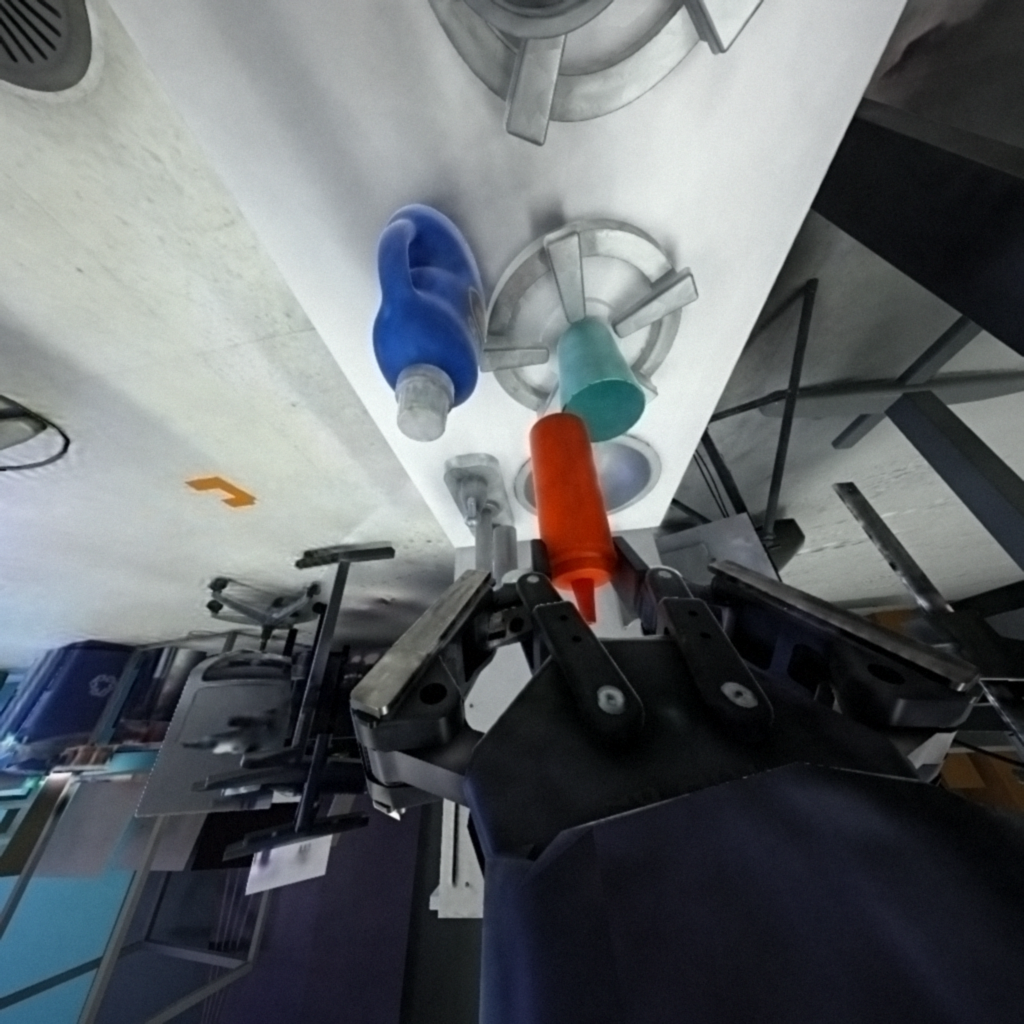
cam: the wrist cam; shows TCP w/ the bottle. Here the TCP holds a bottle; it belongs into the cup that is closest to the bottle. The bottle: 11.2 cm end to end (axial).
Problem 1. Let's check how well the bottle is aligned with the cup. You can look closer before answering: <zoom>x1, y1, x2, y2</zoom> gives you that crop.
<zoom>390, 340, 700, 650</zoom>
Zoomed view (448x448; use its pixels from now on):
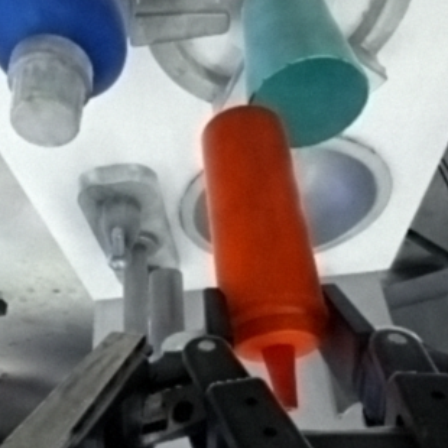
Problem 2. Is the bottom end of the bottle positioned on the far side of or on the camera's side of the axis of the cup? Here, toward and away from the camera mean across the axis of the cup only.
Far side
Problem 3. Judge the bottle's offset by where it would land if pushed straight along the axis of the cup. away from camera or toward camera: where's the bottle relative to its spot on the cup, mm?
away from camera, 1.7 mm
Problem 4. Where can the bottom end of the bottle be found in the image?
(242, 136)
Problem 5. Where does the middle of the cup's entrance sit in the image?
(306, 106)
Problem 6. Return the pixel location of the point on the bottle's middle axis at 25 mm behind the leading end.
(250, 182)
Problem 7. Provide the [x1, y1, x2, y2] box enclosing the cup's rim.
[249, 57, 366, 146]
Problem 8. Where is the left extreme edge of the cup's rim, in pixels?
(250, 121)
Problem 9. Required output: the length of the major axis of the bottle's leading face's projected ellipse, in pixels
86
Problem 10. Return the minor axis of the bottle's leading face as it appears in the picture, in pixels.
60
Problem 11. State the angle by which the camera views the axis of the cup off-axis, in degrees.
45
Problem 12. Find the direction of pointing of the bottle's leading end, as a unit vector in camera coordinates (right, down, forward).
[-0.05, -0.84, 0.54]
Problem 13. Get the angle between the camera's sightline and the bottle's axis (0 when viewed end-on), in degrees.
45
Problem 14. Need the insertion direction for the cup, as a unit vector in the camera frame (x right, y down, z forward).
[-0.05, -0.85, 0.53]
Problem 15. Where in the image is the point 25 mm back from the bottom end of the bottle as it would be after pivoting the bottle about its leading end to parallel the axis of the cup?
(250, 183)
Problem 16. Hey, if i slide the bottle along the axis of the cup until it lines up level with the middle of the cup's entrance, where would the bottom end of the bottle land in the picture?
(241, 127)
